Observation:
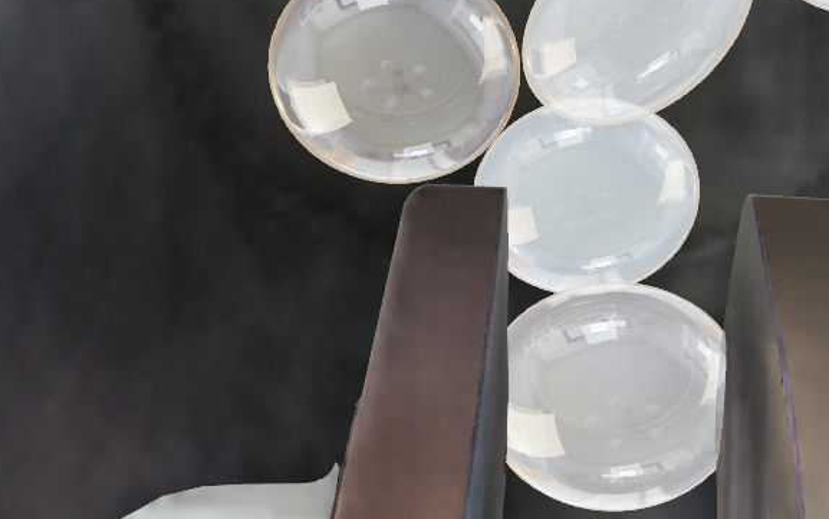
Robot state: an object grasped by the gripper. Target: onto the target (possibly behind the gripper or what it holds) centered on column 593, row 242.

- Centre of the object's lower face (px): (613, 370)
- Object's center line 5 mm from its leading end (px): (613, 413)
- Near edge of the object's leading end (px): (599, 270)
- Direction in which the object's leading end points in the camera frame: [0.02, -0.61, 0.79]
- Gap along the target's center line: 14 mm
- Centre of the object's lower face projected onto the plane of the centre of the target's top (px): (593, 243)

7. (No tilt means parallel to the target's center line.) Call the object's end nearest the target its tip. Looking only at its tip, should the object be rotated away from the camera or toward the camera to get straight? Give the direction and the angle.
Toward the camera, 9°

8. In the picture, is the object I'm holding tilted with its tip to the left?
No

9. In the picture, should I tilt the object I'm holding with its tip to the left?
Yes
